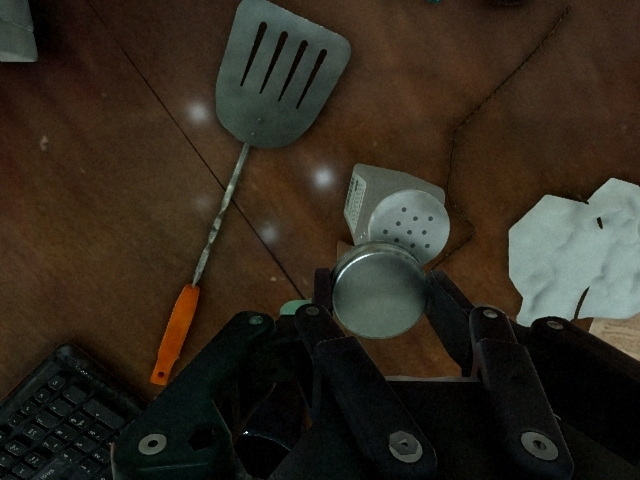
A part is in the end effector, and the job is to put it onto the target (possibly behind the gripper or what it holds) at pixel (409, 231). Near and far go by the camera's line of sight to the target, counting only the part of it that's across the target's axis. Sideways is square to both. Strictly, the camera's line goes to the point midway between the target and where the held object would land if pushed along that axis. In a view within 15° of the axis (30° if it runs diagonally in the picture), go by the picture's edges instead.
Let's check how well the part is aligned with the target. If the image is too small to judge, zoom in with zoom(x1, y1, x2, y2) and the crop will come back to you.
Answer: zoom(250, 160, 530, 440)
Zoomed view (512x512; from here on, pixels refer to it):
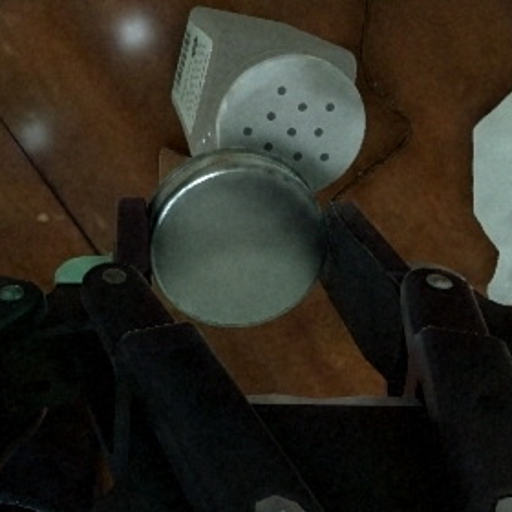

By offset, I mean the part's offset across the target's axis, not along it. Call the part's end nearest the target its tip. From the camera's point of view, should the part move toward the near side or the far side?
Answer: Toward the near side.

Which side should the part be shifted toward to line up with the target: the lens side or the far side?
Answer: the lens side

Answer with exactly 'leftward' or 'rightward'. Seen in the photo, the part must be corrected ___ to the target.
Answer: rightward

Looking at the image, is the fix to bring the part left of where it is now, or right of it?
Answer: The fix is to bring it right.

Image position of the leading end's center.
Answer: [231, 230]

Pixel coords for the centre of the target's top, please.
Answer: [292, 130]

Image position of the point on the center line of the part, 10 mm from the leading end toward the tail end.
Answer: [238, 248]

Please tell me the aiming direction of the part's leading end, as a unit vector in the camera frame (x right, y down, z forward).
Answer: [-0.01, -0.31, 0.95]

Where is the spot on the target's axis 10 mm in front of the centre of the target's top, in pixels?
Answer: [302, 140]

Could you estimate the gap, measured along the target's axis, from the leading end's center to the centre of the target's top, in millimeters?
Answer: 14.6

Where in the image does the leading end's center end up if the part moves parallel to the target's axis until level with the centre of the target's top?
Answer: [223, 208]
